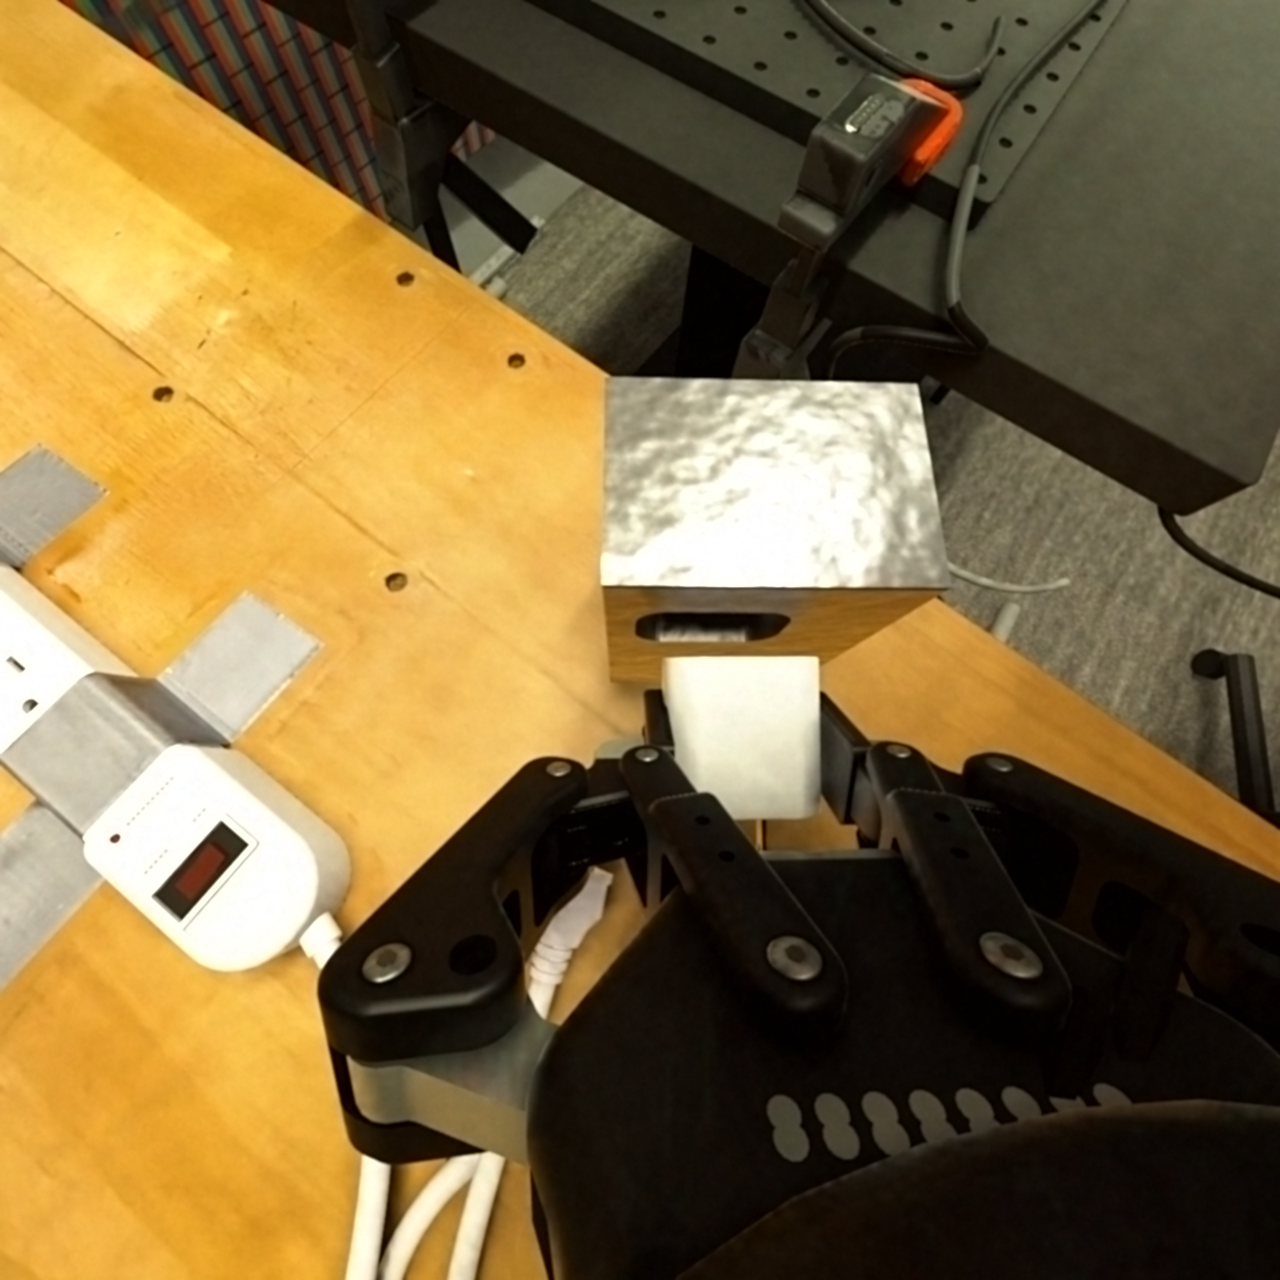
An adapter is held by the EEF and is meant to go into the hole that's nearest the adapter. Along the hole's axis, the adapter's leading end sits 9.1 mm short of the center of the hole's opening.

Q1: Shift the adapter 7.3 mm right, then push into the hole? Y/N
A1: No. That move goes the wrong way. Tilt the adapter's tail end 2° right and 13° toward the camera, pivoting on its leading end. Move the adapter 7.3 mm left. Then slide it straight in.

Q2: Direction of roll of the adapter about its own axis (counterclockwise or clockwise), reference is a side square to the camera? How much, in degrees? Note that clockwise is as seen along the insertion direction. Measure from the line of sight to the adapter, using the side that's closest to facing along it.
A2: Clockwise, 11°

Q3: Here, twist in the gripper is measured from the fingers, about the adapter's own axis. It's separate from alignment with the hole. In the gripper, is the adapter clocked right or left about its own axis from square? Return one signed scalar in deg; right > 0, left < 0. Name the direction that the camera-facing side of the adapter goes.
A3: -1

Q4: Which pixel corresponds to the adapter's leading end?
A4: [736, 657]

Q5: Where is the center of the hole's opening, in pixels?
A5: [710, 628]

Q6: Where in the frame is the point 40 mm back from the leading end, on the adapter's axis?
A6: [738, 799]

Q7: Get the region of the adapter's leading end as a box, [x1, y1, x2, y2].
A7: [662, 656, 818, 657]

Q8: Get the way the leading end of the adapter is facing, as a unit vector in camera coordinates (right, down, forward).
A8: [0.00, -1.00, 0.04]

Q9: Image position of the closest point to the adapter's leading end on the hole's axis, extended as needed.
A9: [711, 658]

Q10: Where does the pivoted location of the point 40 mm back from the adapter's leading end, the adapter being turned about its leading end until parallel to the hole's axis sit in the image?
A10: [745, 804]

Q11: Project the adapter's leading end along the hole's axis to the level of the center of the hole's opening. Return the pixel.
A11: [735, 626]
